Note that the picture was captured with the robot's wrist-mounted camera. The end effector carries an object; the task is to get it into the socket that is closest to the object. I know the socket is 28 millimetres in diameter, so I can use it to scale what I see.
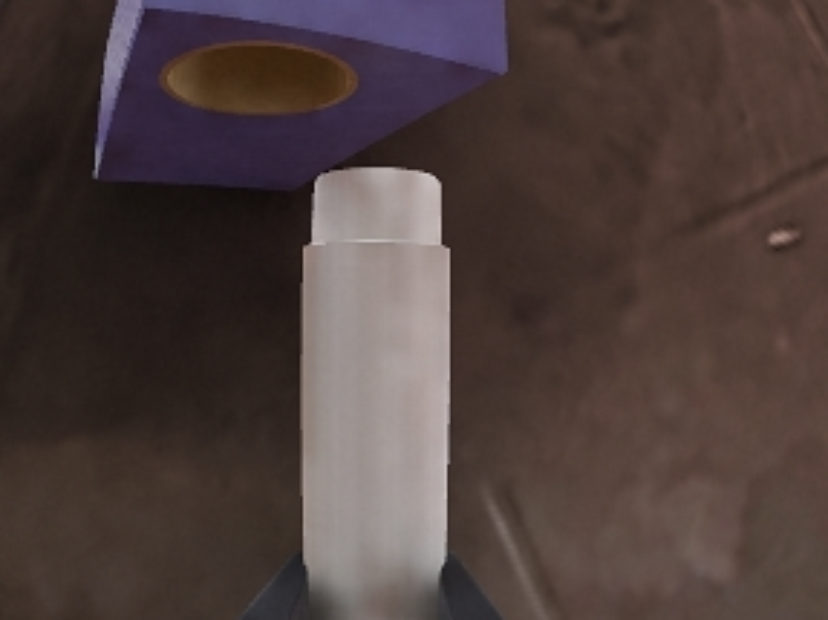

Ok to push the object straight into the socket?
Not yet. Swing the object's tail end 4 degrees toward the camera, pivoting on its leading end. Move the object 18.6 mm left. Then push it straight in.
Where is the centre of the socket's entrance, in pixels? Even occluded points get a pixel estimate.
[258, 82]
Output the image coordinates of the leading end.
[377, 179]
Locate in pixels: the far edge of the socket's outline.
[264, 112]
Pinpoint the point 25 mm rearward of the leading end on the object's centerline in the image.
[375, 343]
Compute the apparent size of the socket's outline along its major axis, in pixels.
182
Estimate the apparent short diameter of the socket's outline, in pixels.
67
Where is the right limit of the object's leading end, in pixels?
[439, 181]
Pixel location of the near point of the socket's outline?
[251, 45]
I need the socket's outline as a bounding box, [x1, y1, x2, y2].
[167, 45, 349, 112]
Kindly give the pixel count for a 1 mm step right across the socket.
6.4
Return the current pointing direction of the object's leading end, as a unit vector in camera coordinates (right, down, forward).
[0.01, -0.99, -0.15]
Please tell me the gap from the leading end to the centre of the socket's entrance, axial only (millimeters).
15.7
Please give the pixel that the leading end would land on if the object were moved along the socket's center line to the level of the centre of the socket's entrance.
[378, 84]
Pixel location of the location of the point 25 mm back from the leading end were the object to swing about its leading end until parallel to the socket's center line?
[376, 343]
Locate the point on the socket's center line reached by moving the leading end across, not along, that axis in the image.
[254, 178]
